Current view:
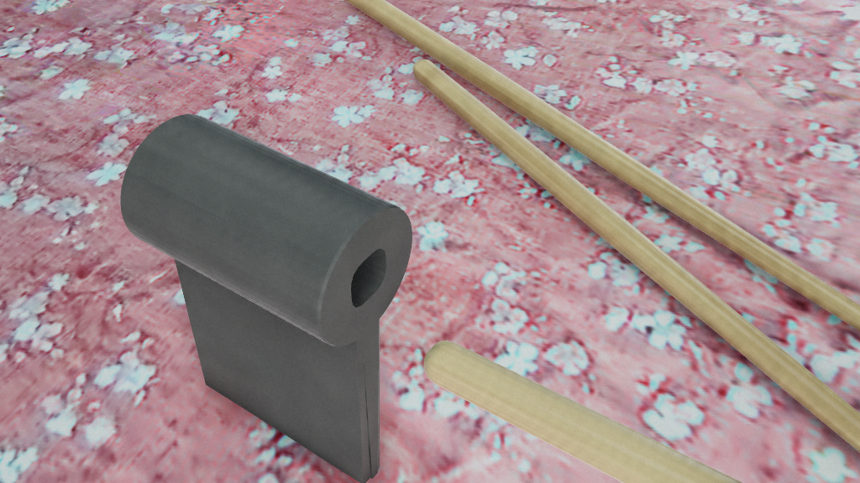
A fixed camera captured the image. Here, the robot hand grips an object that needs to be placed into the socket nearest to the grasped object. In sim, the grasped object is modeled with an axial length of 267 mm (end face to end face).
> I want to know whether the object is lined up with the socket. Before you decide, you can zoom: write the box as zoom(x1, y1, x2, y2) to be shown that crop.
zoom(210, 90, 600, 480)
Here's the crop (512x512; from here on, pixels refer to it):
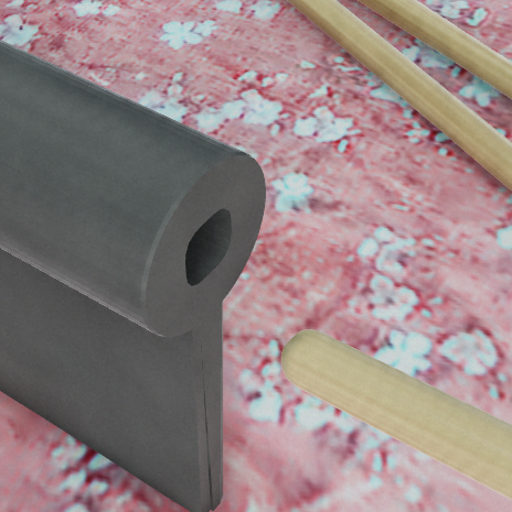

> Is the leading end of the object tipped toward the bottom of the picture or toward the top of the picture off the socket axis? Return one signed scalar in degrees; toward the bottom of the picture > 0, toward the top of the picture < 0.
1

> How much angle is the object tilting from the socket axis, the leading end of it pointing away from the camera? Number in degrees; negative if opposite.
8

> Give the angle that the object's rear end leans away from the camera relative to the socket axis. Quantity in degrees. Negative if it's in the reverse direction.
-8
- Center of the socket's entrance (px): (208, 247)
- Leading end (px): (289, 349)
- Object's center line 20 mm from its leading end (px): (419, 415)
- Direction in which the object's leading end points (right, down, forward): [-0.78, -0.33, 0.53]
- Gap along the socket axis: 16 mm
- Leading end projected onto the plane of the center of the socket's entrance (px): (188, 296)
